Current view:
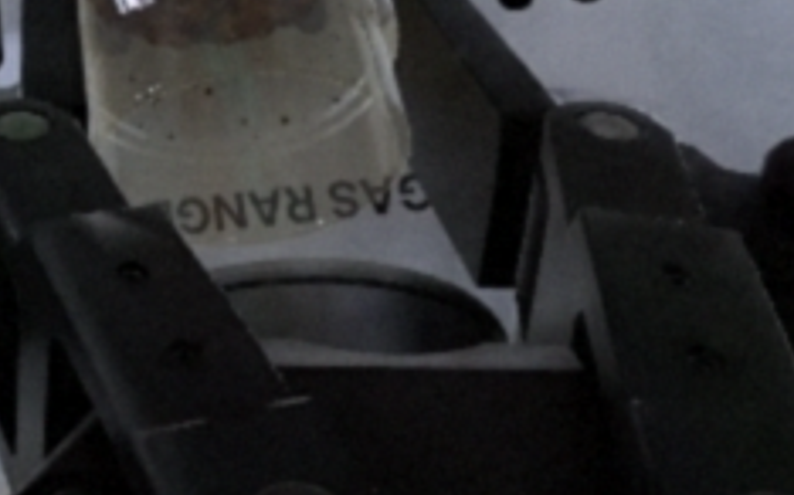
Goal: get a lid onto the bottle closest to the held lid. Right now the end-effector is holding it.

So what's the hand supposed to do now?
It's lined up and straight, so push it straight on.

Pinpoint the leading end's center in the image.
[281, 365]

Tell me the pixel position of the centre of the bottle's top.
[246, 164]

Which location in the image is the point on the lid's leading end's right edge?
[507, 345]

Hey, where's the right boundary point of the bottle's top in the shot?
[413, 142]

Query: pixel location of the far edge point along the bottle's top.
[260, 247]

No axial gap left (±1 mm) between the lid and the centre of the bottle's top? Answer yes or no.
No

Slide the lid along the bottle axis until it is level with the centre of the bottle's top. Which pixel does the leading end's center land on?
[246, 165]

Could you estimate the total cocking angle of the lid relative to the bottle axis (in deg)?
1 degree
